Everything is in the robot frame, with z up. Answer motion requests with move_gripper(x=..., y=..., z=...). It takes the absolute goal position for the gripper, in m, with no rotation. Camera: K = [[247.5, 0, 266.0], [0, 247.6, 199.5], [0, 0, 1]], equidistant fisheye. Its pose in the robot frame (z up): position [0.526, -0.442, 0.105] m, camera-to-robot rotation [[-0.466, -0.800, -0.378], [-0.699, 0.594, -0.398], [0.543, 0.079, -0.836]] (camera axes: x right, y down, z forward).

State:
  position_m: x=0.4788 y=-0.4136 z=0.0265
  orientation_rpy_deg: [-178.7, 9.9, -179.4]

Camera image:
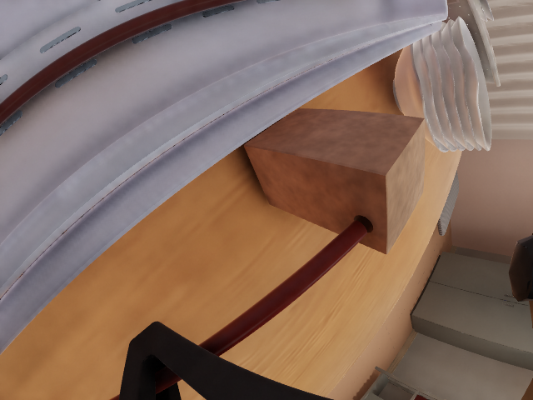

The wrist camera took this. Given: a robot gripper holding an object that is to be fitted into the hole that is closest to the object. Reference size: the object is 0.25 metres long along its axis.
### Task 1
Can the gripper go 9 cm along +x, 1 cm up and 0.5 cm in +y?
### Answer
move_gripper(x=0.5688, y=-0.4086, z=0.0365)

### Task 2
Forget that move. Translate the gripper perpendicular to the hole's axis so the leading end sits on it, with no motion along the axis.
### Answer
move_gripper(x=0.4784, y=-0.4136, z=0.0263)
